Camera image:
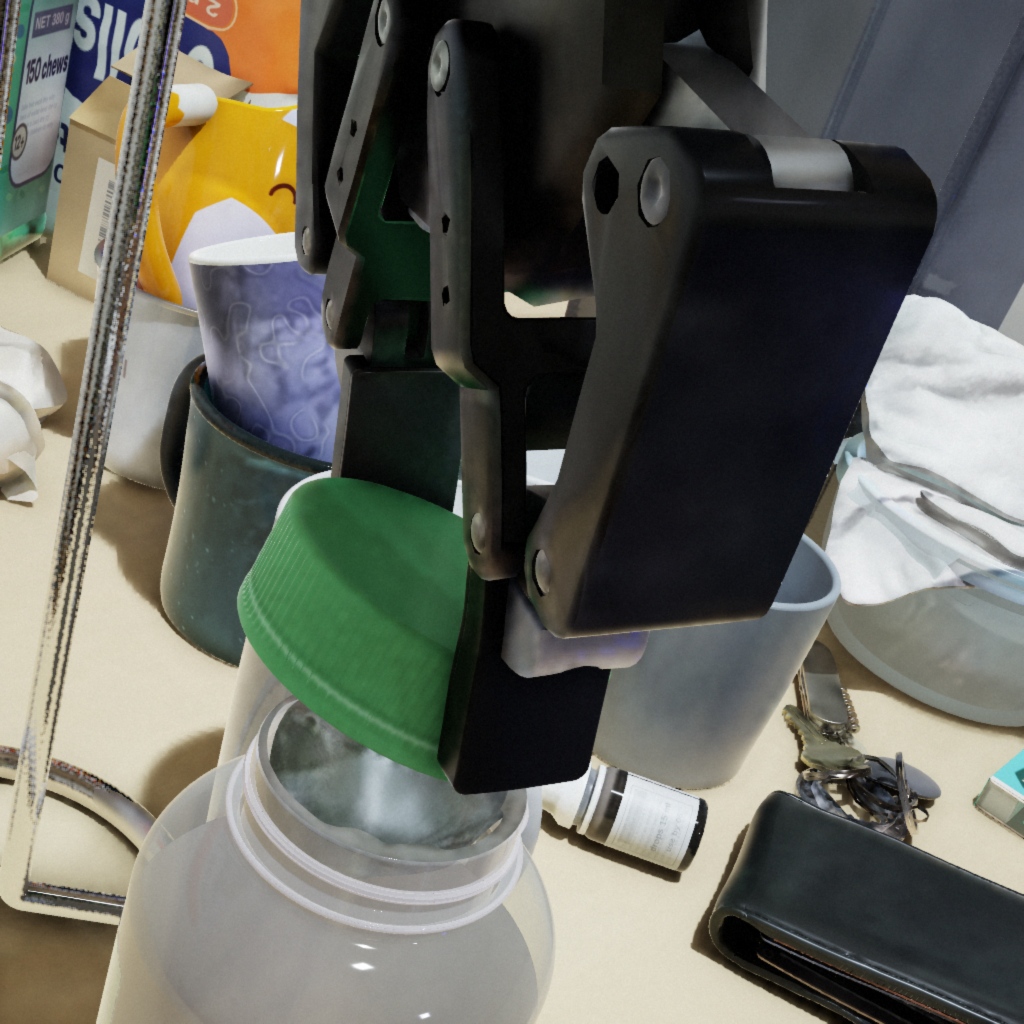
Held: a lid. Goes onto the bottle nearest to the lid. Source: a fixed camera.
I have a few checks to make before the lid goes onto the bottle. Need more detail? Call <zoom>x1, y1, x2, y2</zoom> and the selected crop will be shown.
<zoom>140, 394, 770, 1024</zoom>
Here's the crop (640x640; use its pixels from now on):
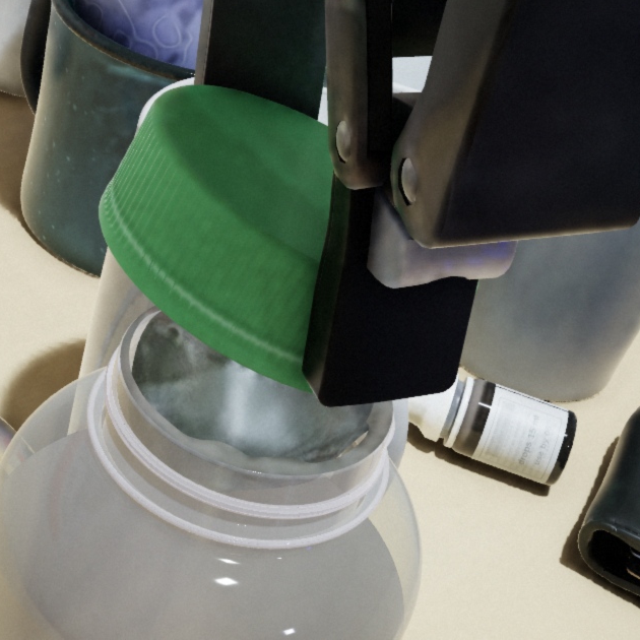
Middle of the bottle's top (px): x=259, y=376
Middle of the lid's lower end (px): x=265, y=280
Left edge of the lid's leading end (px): x=103, y=192
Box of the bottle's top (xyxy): [117, 291, 394, 476]
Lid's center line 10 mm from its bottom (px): x=295, y=231
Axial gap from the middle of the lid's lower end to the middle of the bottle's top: 2.33 cm
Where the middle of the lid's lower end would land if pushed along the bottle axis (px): x=230, y=392
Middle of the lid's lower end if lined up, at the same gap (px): x=294, y=266
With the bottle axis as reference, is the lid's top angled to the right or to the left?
Right
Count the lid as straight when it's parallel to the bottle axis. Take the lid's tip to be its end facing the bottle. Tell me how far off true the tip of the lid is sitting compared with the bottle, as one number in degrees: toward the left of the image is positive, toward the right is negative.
12°
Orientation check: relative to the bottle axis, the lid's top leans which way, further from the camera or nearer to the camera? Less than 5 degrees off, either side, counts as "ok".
Further
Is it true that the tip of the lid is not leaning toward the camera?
No
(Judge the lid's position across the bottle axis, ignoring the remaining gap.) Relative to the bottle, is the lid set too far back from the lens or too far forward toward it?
Too far forward toward the lens, 6.6 mm.
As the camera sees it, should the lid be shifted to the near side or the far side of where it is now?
the far side
